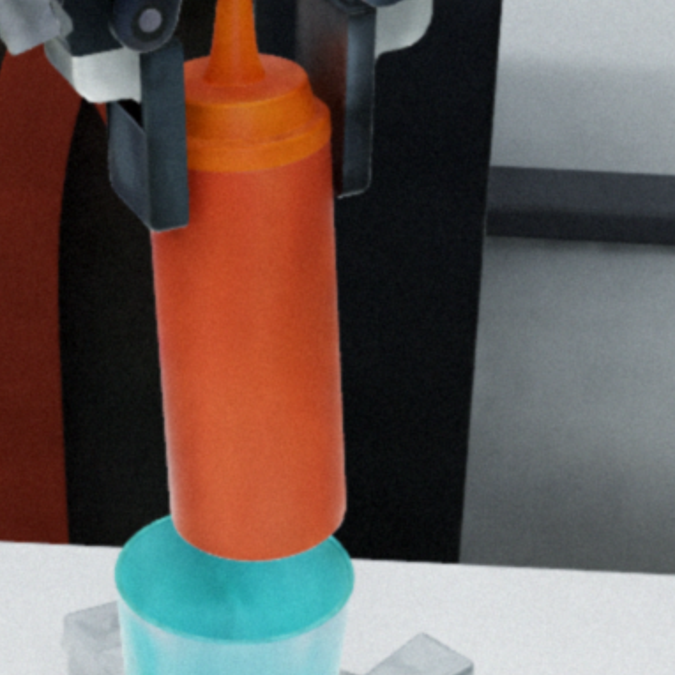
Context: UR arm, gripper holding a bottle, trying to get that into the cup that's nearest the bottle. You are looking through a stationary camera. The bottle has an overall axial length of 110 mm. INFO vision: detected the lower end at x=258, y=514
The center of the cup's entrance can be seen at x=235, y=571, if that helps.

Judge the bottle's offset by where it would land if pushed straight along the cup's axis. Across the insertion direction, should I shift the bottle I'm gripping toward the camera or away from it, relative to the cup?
I should shift it toward the camera.
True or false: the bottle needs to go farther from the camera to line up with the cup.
False
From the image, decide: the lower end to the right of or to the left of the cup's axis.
Right
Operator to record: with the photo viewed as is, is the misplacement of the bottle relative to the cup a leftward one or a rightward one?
Rightward
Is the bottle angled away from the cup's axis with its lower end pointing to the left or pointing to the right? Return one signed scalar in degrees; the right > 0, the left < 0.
5
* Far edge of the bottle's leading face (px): x=260, y=466
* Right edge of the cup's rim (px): x=349, y=575
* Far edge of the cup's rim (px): x=237, y=508
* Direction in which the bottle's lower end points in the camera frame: [0.03, 0.84, 0.53]
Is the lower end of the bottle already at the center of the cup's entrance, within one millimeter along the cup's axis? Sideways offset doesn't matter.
No
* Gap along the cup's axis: 12.1 mm
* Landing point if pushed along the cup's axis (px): x=257, y=564
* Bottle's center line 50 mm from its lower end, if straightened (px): x=267, y=295
